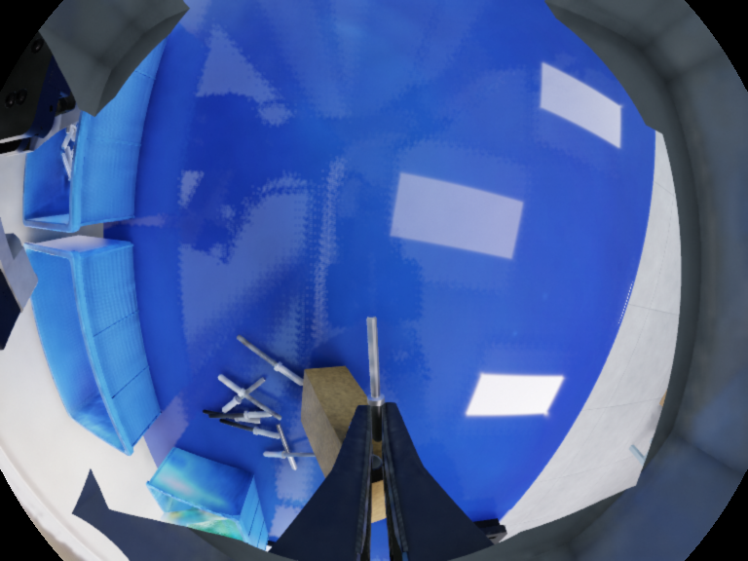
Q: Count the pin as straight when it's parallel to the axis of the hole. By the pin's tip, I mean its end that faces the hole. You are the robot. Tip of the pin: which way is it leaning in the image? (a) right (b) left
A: a
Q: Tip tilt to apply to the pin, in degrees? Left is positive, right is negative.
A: +14°
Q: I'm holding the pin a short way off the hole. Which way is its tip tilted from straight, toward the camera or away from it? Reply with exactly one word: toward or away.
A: toward
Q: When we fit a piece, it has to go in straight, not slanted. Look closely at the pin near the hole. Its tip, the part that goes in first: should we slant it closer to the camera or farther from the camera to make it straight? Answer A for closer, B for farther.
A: B
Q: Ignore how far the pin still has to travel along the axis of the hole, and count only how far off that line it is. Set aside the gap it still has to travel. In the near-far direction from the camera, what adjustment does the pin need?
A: Move it nearer the camera.
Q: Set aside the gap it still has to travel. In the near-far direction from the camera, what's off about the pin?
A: It's too far from the camera.
